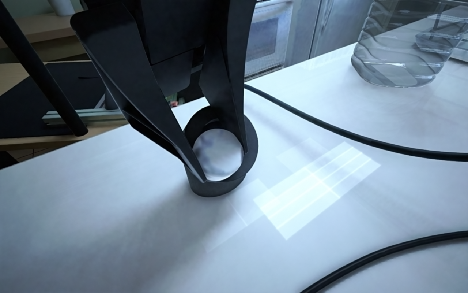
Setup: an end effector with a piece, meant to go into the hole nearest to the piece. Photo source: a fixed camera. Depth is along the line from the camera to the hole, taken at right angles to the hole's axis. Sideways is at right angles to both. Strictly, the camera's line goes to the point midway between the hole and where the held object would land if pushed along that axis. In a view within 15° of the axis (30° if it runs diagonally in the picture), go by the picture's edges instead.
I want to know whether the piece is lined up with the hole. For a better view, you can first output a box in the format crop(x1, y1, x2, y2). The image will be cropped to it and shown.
crop(150, 70, 290, 210)
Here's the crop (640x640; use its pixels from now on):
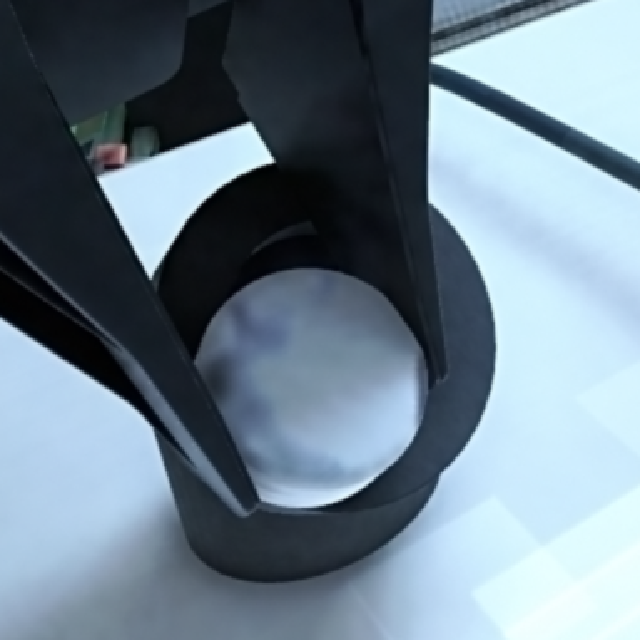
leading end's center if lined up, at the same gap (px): (347, 323)
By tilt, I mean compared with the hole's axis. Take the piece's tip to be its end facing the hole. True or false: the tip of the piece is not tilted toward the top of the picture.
True
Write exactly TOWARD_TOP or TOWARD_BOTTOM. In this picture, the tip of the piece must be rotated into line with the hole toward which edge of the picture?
TOWARD_TOP
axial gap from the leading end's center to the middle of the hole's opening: 5.6 mm
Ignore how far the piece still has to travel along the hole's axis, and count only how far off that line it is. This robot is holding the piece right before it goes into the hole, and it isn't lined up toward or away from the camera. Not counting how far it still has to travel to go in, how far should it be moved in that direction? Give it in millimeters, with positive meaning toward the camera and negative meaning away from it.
-16.5 mm
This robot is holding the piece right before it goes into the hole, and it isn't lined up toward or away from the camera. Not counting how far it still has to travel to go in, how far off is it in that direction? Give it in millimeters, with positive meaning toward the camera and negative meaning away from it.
+16.5 mm
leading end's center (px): (298, 400)
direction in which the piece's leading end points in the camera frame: [-0.27, 0.32, 0.91]
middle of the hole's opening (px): (338, 329)
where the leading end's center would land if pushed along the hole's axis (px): (289, 404)
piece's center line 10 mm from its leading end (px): (308, 385)
